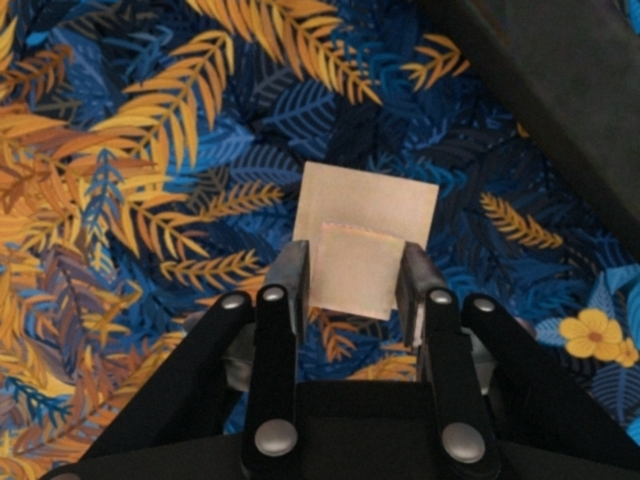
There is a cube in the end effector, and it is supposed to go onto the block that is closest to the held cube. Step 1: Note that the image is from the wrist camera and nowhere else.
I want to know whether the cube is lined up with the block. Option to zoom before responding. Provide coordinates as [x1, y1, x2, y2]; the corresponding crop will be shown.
[170, 120, 470, 420]
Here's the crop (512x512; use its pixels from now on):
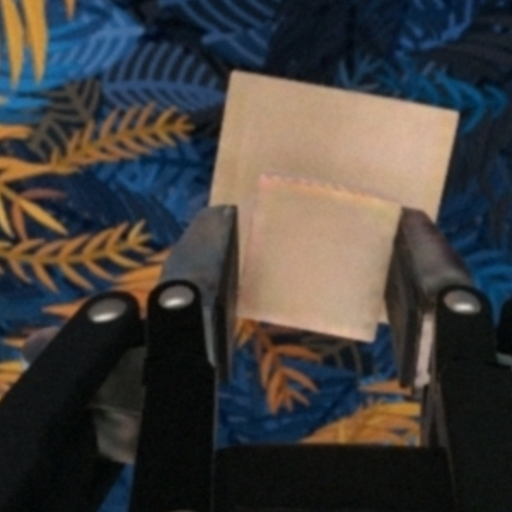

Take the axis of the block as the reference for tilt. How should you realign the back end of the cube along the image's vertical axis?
Tilt it down

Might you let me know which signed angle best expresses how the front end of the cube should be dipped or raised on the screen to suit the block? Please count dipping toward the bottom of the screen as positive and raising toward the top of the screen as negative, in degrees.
-4°
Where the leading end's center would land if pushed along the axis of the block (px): (308, 225)
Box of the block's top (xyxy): [193, 70, 461, 328]

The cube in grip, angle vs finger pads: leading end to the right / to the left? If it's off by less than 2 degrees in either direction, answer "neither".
neither

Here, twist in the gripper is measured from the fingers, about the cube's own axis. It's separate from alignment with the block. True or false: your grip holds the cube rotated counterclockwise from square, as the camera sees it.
False

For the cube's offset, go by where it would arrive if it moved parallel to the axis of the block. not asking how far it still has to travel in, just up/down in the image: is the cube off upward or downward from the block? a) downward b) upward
a

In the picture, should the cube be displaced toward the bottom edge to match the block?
No
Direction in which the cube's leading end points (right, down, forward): [0.06, -0.11, 0.99]
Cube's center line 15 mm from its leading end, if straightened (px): (321, 253)
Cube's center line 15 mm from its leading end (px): (315, 248)
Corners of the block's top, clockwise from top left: (230, 70), (461, 111), (413, 328), (193, 293)
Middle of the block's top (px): (325, 204)

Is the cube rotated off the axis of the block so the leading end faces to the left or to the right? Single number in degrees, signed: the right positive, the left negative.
+5

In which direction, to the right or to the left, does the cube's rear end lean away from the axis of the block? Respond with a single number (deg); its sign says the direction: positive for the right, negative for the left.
-5
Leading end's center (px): (314, 238)

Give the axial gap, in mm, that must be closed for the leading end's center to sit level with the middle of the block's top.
Hard to tell when looking along the axis: about 11 to 31 mm. A look from the side would settle it.
